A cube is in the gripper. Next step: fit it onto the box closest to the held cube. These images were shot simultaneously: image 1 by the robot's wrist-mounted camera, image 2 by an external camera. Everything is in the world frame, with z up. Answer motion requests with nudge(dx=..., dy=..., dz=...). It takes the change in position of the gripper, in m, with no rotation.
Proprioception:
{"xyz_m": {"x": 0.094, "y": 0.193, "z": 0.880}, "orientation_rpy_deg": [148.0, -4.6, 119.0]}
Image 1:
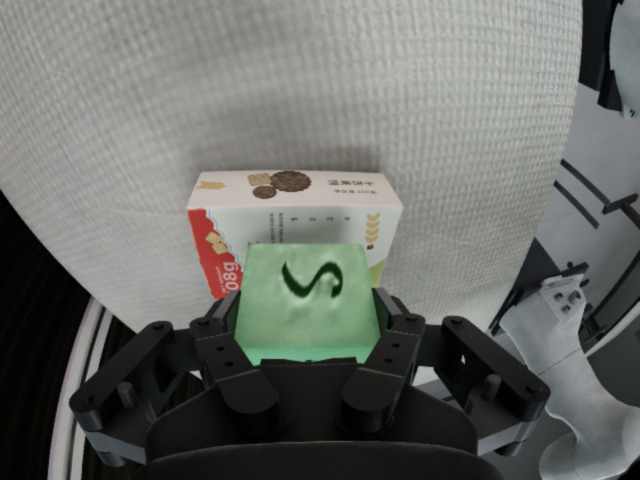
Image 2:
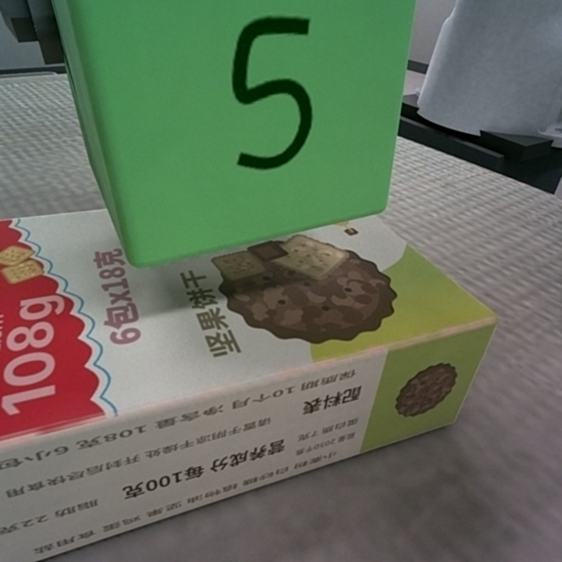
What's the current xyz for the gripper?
{"x": 0.094, "y": 0.193, "z": 0.880}

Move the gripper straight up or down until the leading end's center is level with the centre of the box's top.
nudge(dx=0.000, dy=0.000, dz=-0.024)

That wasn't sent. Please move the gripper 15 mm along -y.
nudge(dx=0.000, dy=-0.015, dz=0.000)
